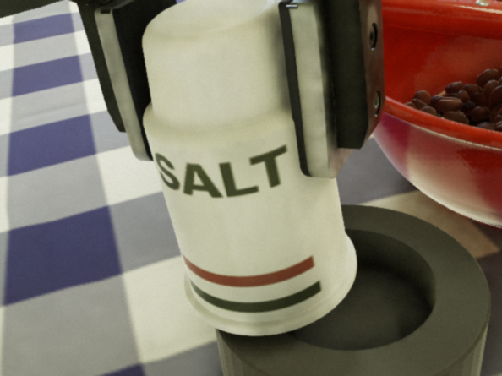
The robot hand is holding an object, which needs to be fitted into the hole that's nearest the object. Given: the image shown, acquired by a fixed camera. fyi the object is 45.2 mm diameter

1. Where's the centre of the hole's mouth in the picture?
(346,283)
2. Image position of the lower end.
(270,273)
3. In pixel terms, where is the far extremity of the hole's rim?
(339,229)
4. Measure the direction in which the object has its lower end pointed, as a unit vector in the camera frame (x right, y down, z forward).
[0.18, 0.80, 0.57]
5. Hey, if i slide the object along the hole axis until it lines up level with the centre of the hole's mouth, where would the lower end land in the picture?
(271,283)
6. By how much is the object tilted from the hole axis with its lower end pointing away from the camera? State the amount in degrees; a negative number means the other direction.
+1
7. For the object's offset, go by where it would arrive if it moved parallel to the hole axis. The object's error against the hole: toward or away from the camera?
Away
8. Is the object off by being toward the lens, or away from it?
Away from the lens, 1 mm.
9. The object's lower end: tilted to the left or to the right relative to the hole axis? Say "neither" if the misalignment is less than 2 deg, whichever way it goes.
Right
